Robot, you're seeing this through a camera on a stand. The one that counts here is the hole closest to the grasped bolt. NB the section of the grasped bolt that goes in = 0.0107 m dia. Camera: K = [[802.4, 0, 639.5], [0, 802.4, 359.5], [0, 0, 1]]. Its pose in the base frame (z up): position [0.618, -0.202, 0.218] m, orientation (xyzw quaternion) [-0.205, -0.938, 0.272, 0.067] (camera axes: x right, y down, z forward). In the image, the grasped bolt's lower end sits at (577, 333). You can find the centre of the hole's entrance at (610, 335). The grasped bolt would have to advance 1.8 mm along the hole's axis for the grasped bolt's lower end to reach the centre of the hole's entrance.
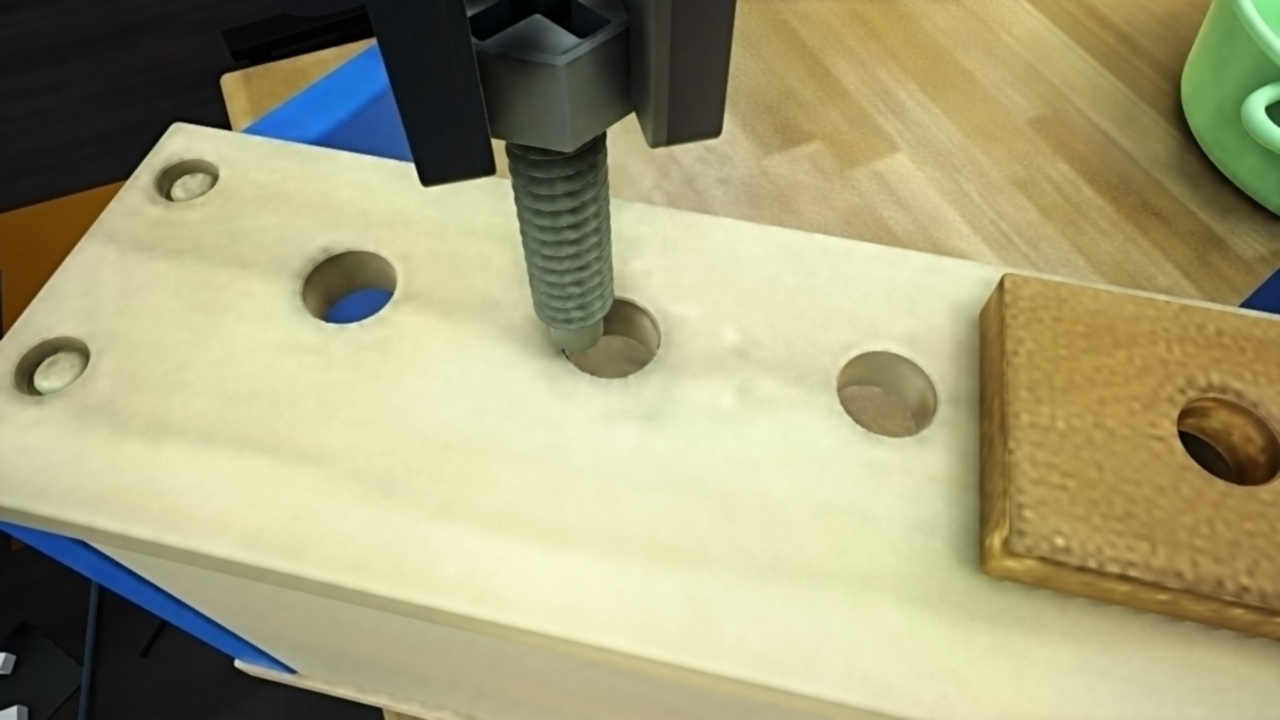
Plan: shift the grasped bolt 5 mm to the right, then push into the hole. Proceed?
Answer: Not yet. Swing the grasped bolt's back end 2.3° toward the viewer, pivoting on its lower end. Then make that move, and push it straight in.
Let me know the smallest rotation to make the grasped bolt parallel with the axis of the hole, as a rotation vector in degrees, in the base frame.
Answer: [-2, 0, 0]
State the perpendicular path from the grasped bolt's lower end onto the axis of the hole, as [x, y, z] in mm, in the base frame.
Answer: [-4.6, 1.2, 0.0]
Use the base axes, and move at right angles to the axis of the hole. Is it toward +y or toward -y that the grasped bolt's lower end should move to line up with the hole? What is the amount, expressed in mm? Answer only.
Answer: 1 mm +y
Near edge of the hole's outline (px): (613, 377)
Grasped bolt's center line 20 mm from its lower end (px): (566, 235)
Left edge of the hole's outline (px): (561, 338)
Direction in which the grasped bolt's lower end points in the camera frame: [0.00, 0.57, 0.82]
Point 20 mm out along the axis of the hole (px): (607, 245)
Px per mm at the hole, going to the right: 6.9
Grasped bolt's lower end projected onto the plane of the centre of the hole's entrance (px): (578, 340)
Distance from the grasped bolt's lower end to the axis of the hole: 5 mm
